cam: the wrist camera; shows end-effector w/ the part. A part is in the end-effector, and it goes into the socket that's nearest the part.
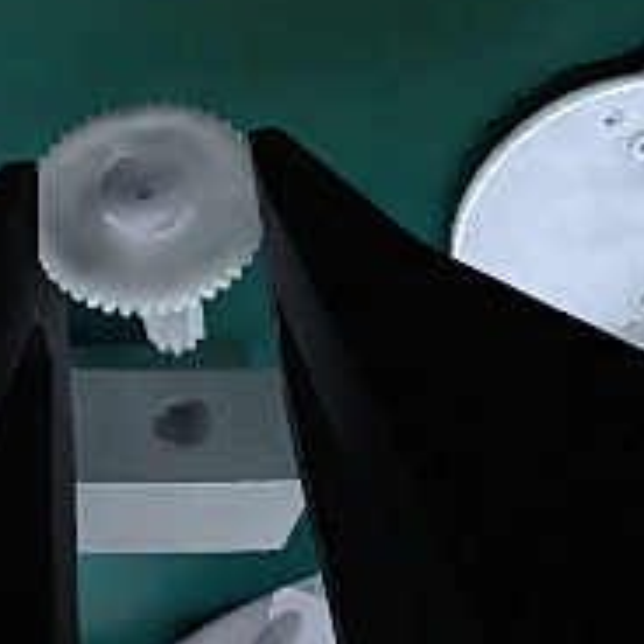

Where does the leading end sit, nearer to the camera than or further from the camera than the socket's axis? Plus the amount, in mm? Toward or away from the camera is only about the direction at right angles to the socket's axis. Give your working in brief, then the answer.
Leading end at (176, 329), socket at (182, 421)
Gap along the axis ≈ 34.1 mm
Pushed straight in, it lands at (157, 452)
Its miss has a component of 34.5 px nearer to the camera
Scale that way ≈ 6.82 px/mm
Offset = 34.5 / 6.82 = 5.1 mm
Answer: Nearer, 5.1 mm
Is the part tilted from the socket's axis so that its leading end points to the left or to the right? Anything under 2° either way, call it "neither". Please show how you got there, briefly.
Leading end at (176, 329)
20 mm back along its center line: (154, 233)
If it were straight, that would be at (192, 222)
The difference has a component of 36.0 px to the left
At about 11.18 px/mm, that's 36.0 / 11.18 = 3.2 mm
Its back end leans asin(3.2 / 20) = 9° that way, so its leading end points to the right
Answer: Right
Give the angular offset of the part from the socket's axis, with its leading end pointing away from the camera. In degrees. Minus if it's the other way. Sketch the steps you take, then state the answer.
Leading end at (176, 329)
20 mm back along its center line: (154, 233)
If it were straight, that would be at (192, 222)
The difference has a component of 15.4 px nearer to the camera
At about 9.21 px/mm, that's 15.4 / 9.21 = 1.7 mm
Its back end leans asin(1.7 / 20) = 5° that way, so its leading end points further from the camera
Answer: 5
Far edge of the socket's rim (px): (186, 394)
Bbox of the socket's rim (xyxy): [152, 394, 212, 449]
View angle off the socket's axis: 24°
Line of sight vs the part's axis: 26°
